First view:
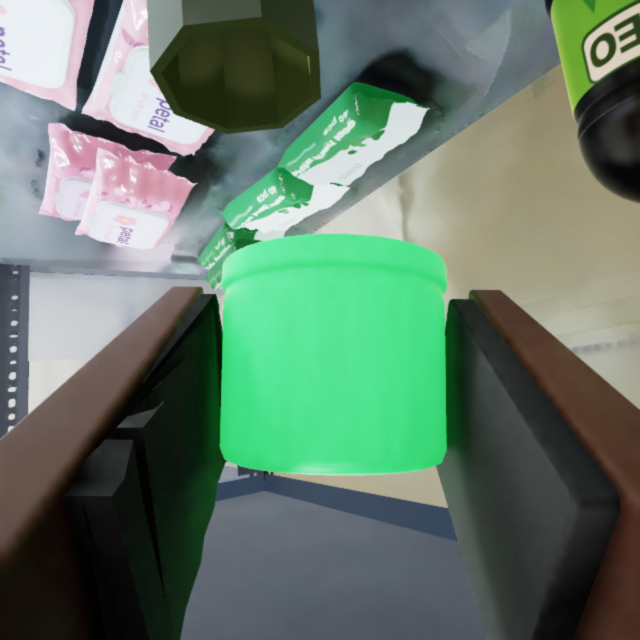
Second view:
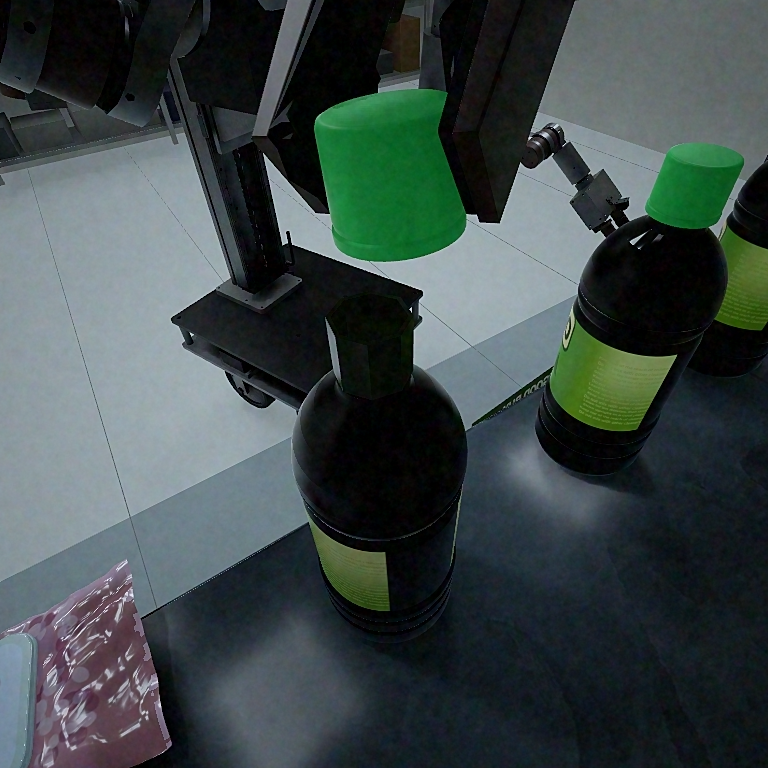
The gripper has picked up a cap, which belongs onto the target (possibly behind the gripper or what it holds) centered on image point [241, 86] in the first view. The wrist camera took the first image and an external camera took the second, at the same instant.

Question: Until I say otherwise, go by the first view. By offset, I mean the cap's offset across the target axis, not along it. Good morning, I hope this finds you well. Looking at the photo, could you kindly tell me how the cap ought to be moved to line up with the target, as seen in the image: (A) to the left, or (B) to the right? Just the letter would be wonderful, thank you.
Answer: A
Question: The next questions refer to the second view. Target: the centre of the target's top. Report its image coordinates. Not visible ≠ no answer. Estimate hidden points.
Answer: (369,316)
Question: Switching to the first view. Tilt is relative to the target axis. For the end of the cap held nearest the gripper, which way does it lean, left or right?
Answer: left
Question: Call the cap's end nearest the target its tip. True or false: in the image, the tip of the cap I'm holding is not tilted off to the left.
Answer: True
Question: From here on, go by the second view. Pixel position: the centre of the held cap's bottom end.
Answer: (399,229)
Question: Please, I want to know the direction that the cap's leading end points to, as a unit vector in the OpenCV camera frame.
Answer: [0.13, 0.73, 0.67]
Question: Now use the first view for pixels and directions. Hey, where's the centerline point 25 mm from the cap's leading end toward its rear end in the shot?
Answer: (332,459)
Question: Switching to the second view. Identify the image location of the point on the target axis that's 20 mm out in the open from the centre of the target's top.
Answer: (364,252)
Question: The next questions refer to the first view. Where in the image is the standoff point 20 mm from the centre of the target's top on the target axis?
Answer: (252,215)
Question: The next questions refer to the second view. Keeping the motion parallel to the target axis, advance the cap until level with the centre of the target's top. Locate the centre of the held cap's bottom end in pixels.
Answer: (400,328)
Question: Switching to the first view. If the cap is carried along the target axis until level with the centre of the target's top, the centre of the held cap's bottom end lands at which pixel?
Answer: (312,86)
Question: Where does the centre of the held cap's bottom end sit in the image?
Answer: (333,272)
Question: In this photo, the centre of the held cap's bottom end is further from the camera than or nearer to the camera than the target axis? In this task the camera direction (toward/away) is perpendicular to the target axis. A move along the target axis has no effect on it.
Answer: Further
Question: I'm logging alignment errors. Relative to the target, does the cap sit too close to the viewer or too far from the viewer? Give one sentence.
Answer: It sits too far from the viewer.
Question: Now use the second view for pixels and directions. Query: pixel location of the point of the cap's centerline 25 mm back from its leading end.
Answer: (384,106)
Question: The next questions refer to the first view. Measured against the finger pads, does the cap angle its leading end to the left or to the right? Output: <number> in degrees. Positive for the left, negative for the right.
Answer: 0.2
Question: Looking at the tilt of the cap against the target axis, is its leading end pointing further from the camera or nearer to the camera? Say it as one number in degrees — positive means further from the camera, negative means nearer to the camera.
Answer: 0.9
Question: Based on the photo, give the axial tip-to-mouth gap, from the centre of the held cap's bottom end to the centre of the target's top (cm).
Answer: 2.9 cm
